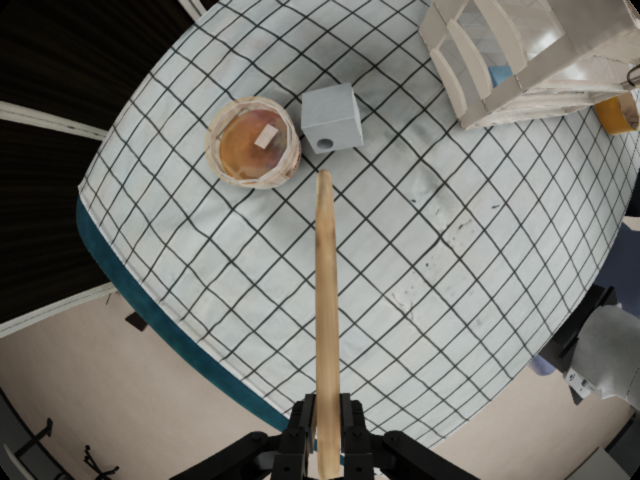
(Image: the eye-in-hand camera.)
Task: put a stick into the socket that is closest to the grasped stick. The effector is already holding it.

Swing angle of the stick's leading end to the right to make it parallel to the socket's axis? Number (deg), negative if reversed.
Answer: 0

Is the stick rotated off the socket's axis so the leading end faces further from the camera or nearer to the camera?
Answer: further

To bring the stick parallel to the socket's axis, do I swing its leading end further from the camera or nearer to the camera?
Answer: nearer
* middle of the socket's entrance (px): (325, 144)
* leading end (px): (323, 171)
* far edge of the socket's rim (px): (325, 149)
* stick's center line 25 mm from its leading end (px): (324, 197)
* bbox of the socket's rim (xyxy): [316, 138, 333, 149]
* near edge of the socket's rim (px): (324, 138)
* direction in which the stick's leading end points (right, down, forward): [-0.01, -0.94, 0.35]
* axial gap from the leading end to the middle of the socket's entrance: 29.3 mm
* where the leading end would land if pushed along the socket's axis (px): (323, 143)
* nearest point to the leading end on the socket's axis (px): (325, 171)
